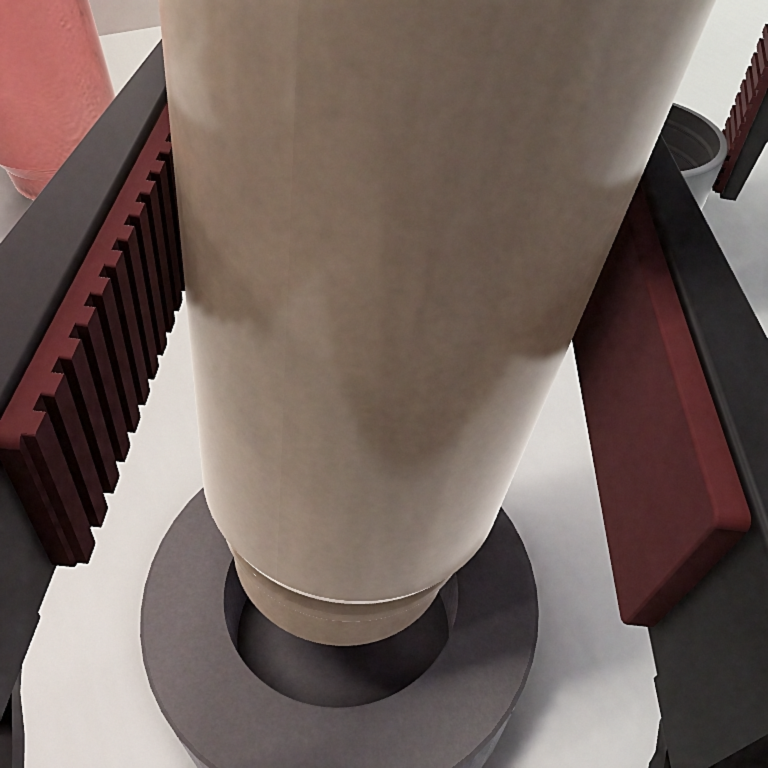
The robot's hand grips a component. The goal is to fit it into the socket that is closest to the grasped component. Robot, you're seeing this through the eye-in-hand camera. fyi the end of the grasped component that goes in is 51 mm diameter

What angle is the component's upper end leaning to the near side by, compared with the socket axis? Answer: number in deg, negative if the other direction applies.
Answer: -2
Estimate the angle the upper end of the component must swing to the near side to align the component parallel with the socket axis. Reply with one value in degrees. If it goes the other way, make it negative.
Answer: 2
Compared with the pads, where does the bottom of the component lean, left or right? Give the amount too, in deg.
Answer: 0 deg
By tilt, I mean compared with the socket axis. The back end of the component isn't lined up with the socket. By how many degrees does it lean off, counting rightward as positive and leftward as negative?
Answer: +6°
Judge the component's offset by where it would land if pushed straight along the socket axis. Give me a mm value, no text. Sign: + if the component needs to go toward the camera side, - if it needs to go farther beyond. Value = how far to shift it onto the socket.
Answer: 4.1
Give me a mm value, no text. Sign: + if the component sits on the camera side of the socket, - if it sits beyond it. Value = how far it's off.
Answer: -4.1
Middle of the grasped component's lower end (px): (341, 543)
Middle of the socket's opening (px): (341, 585)
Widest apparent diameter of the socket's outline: 235 px
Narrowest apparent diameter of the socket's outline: 218 px
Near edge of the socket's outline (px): (347, 707)
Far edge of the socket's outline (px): (337, 487)
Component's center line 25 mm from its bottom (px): (352, 476)
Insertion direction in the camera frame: [-0.02, 0.67, 0.74]
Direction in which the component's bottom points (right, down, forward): [-0.13, 0.69, 0.71]
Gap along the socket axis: 1.19 cm
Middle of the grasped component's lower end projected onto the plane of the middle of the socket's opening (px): (343, 569)
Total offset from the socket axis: 0.42 cm
